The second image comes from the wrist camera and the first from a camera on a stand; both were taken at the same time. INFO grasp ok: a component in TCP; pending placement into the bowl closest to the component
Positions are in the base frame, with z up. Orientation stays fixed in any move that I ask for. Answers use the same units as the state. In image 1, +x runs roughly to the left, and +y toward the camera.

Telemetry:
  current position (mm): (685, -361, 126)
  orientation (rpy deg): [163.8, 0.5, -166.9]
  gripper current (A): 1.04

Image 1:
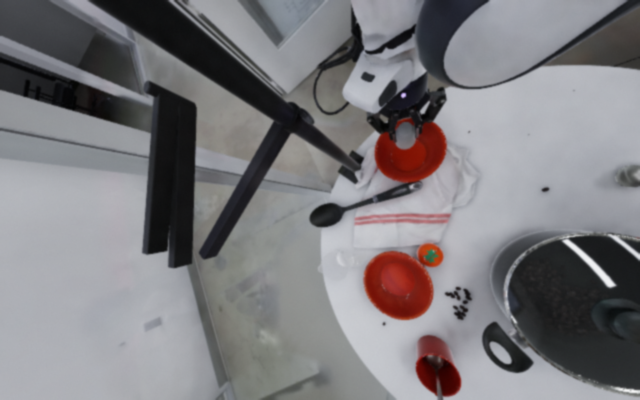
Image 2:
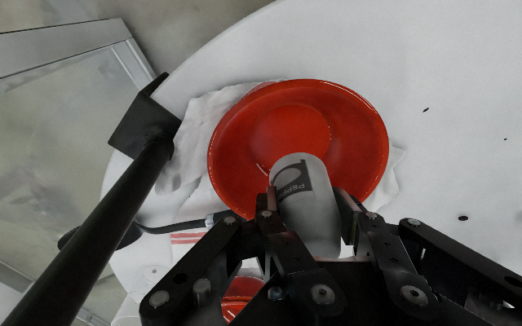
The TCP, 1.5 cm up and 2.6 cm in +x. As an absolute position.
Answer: (711, -361, 141)
